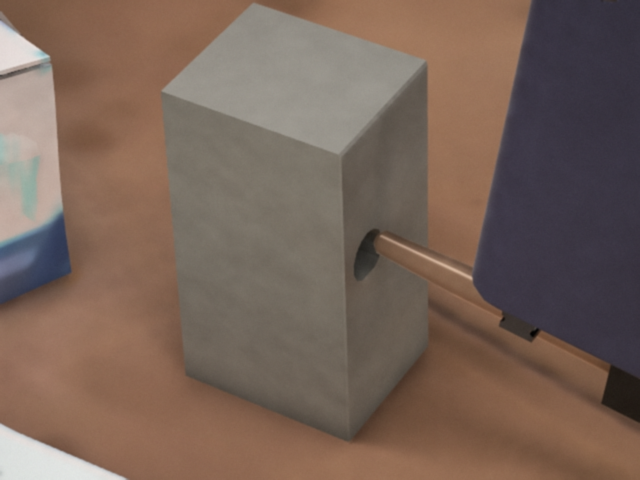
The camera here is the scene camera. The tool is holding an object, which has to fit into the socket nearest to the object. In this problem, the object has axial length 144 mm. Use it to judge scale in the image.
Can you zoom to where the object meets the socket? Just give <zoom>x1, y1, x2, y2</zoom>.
<zoom>310, 160, 510, 360</zoom>
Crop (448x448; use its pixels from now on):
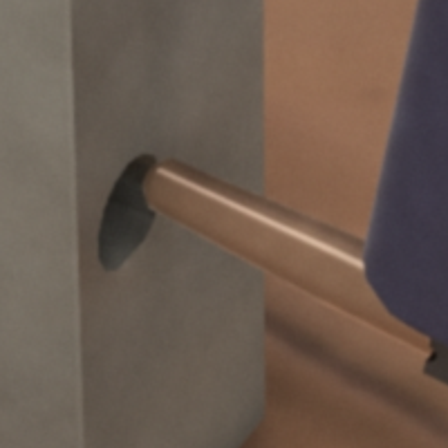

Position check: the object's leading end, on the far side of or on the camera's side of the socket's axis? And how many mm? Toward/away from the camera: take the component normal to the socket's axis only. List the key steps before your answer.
Leading end at [149, 177], socket at [130, 211]
Gap along the axis ≈ 2.2 mm
Pushed straight in, it lands at [130, 170]
Its miss has a component of 13.8 px towards the camera
Scale that way ≈ 3.8 px/mm
Offset = 13.8 / 3.8 = 3.6 mm
Answer: camera's side, 3.6 mm

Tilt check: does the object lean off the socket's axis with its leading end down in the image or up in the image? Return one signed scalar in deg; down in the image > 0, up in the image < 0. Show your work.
Leading end at [149, 177]
20 mm back along its center line: [318, 259]
If it were straight, that would be at [319, 240]
The difference has a component of 18.3 px down in the image
At about 9.86 px/mm, that's 18.3 / 9.86 = 1.9 mm
Its back end leans asin(1.9 / 20) = 5° that way, so its leading end points up in the image
Answer: -5

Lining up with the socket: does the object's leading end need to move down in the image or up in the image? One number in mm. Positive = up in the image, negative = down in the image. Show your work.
Leading end at [149, 177], socket at [130, 211]
Gap along the axis ≈ 2.2 mm
Pushed straight in, it lands at [130, 170]
Its miss has a component of 38.7 px up in the image
Scale that way ≈ 9.7 px/mm
Offset = 38.7 / 9.7 = 4.0 mm
Answer: -4.0
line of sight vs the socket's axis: 67°
